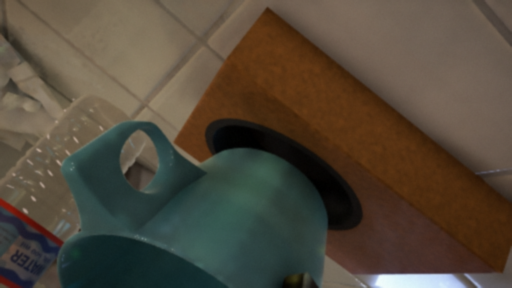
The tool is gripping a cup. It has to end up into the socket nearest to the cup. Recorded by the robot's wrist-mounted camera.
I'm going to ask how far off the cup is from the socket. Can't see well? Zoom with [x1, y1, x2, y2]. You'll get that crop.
[150, 28, 410, 288]
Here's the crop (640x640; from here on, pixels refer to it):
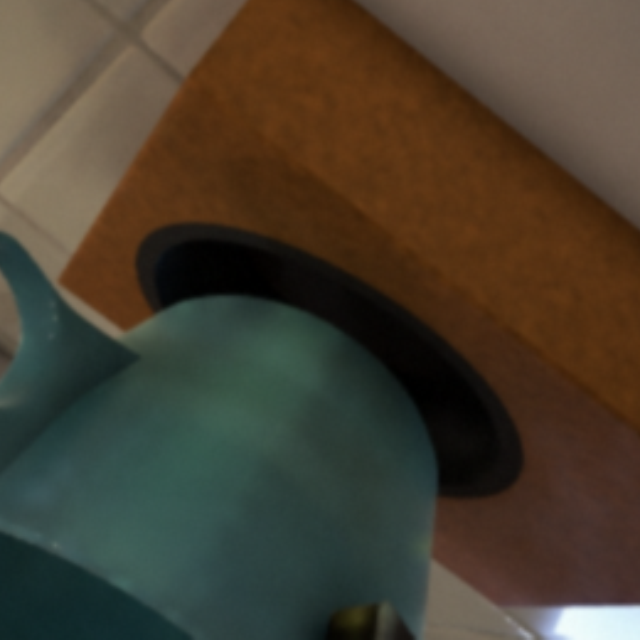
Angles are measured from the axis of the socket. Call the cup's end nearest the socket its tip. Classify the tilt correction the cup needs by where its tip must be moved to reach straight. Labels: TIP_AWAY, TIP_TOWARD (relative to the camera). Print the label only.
TIP_TOWARD
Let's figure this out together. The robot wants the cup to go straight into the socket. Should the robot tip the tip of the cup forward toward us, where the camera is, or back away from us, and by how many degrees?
Forward toward us, 23 degrees.
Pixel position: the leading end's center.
[277, 431]
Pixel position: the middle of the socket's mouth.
[318, 371]
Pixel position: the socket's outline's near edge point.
[365, 296]
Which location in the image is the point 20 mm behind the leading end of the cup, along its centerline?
[229, 506]
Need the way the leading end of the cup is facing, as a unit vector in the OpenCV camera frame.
[0.41, -0.53, 0.74]
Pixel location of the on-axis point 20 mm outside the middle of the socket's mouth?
[263, 459]
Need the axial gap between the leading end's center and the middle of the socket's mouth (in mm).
14.2
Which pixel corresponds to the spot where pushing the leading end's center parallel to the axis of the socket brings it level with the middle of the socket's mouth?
[315, 369]
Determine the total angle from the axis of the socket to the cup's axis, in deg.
23
